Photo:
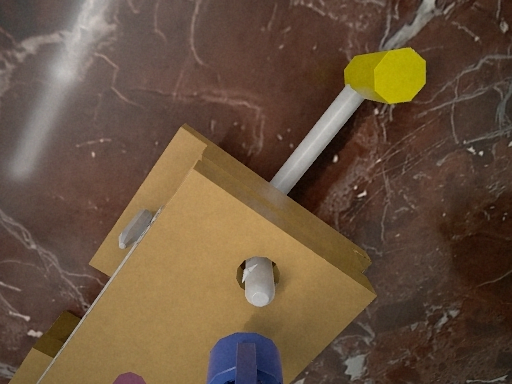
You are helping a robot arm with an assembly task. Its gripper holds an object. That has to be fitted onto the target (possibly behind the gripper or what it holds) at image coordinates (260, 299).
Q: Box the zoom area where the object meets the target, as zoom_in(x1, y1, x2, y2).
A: zoom_in(200, 244, 340, 384)
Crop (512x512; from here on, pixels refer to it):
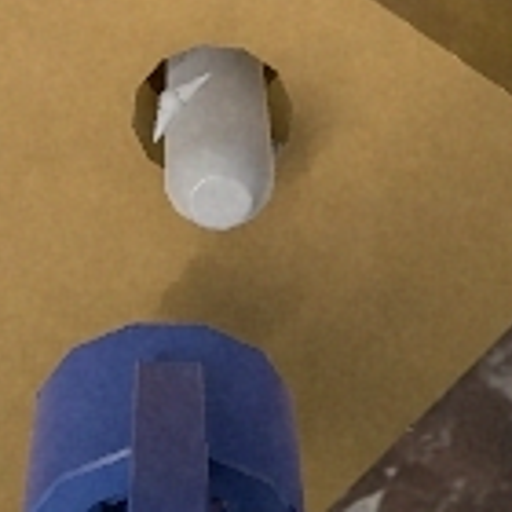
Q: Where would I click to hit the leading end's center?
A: x=164, y=413
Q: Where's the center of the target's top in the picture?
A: x=220, y=202
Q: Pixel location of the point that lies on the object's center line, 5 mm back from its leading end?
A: x=164, y=466
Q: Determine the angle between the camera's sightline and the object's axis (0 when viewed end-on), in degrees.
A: 49.4
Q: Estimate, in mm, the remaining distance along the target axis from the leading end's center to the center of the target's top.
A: 3.6 mm
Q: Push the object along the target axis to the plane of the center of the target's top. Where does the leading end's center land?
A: x=165, y=381
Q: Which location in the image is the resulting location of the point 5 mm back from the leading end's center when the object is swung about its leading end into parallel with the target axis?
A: x=163, y=462
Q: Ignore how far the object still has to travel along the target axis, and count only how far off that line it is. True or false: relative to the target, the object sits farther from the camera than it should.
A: True
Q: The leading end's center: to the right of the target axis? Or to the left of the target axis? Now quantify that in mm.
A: 4.7 mm left
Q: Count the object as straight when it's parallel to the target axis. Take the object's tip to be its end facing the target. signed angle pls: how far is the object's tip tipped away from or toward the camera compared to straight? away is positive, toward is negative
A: -5.2°
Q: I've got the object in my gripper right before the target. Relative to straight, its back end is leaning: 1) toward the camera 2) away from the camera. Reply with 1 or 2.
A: 2
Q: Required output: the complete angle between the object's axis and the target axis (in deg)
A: 5.2
